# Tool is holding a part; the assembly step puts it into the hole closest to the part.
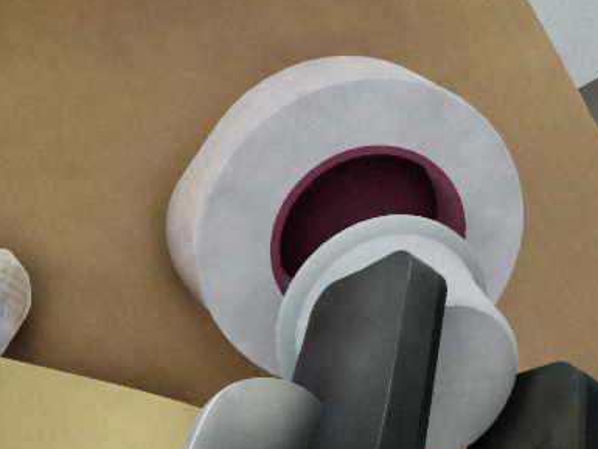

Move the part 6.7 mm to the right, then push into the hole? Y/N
No. Swing the part's tail end 4° to the left and 3° toward the bottom of the picture, pivoting on its leading end. Then make that move, and guide it straight in.
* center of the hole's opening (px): (372,243)
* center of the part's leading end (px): (386,322)
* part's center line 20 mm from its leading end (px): (434,378)
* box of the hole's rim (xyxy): [279, 154, 457, 326]
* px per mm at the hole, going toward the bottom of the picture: 4.2
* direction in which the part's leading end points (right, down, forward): [-0.40, -0.26, 0.88]
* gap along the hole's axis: 33.1 mm
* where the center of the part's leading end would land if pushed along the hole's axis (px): (342,247)
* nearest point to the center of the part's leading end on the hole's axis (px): (423,315)
